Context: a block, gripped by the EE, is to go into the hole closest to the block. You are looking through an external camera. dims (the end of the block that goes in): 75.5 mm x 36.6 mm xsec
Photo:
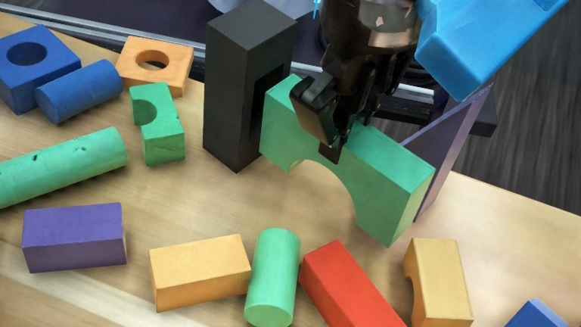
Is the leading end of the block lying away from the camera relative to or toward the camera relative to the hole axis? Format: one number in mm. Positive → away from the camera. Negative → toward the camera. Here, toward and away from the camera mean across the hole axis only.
2.0
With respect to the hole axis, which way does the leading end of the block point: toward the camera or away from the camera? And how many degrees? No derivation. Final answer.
Away, 0.4°
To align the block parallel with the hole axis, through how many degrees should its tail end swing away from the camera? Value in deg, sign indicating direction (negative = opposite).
0.4
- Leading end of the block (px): [275, 113]
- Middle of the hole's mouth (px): [265, 104]
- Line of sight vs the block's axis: 63.9°
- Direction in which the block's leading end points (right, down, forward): [-0.74, -0.55, 0.38]
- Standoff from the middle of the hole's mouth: 12.1 mm
